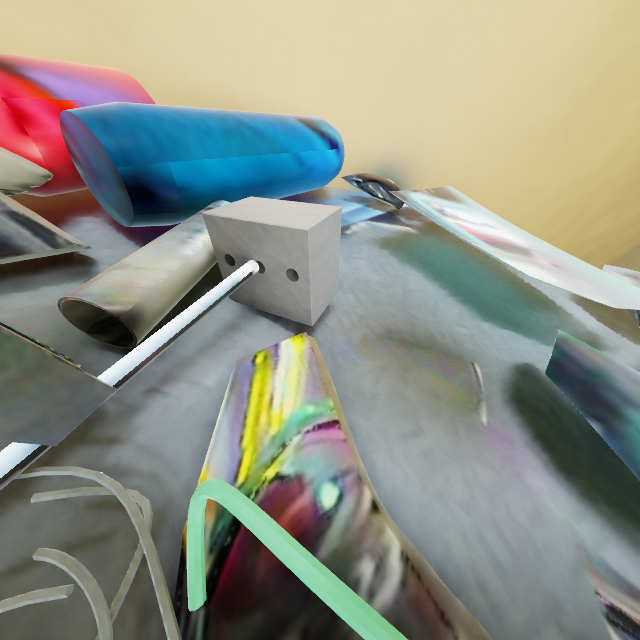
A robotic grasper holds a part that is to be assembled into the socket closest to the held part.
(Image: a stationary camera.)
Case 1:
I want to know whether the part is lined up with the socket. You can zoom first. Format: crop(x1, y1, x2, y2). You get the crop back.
crop(200, 230, 300, 330)
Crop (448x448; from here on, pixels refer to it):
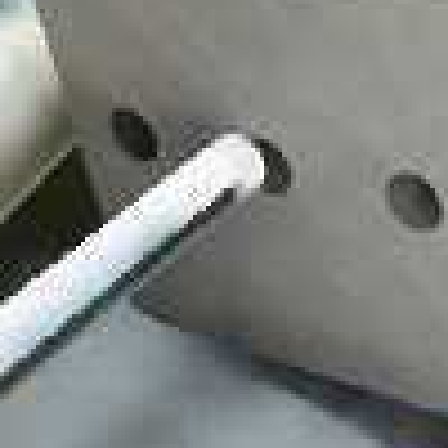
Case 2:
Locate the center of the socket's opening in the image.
[265, 167]
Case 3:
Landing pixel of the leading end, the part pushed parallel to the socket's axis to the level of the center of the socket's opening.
[249, 155]
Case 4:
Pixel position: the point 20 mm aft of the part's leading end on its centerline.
[147, 237]
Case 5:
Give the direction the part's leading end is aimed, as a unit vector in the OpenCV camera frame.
[0.43, -0.65, 0.63]
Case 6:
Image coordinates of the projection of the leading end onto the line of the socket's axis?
[261, 170]
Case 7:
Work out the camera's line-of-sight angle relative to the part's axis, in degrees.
51.4°
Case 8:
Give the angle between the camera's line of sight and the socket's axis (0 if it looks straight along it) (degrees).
48.2°
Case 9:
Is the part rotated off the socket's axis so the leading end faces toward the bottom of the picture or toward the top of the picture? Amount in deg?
up, 3.9°
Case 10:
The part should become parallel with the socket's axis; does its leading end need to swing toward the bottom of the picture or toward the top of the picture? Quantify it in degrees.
down, 3.9°
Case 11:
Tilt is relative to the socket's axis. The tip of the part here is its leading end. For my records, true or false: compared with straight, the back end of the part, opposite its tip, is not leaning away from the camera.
False
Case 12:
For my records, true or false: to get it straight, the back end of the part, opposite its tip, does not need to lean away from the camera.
True
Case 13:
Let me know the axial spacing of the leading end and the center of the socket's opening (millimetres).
1.0 mm
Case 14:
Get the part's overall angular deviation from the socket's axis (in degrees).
4.6°
